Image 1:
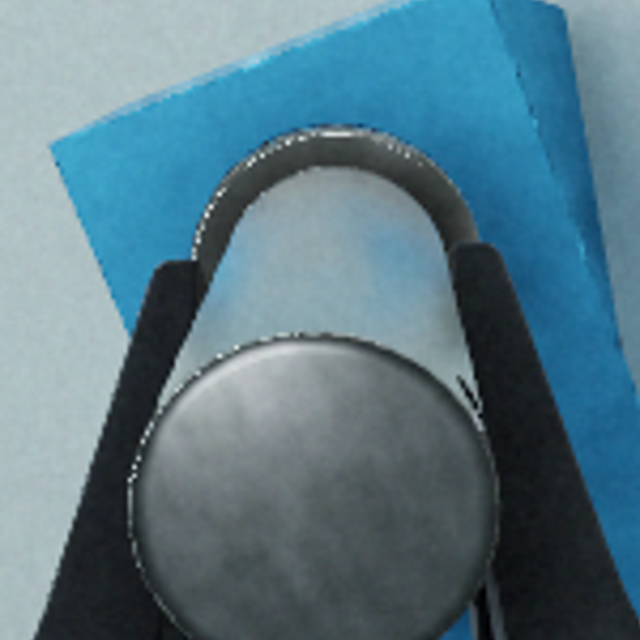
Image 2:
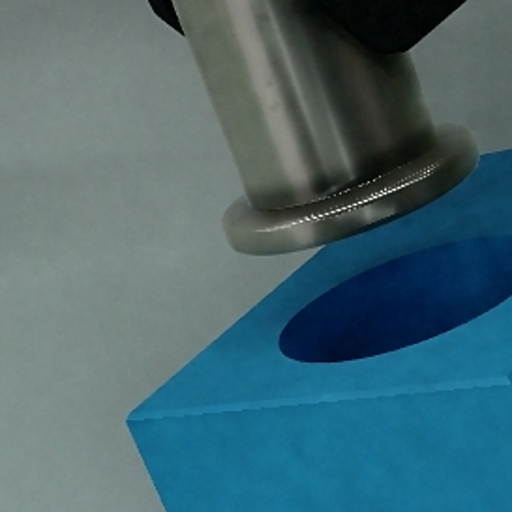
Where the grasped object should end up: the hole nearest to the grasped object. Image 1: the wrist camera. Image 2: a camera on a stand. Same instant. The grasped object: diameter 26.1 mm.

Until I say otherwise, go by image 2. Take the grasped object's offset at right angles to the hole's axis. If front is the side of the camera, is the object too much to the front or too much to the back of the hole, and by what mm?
Too much to the front, 0.8 mm.

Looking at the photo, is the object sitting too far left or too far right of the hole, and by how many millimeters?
Too far left, 1.7 mm

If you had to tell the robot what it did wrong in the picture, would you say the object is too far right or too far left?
I'd say it's too far left.
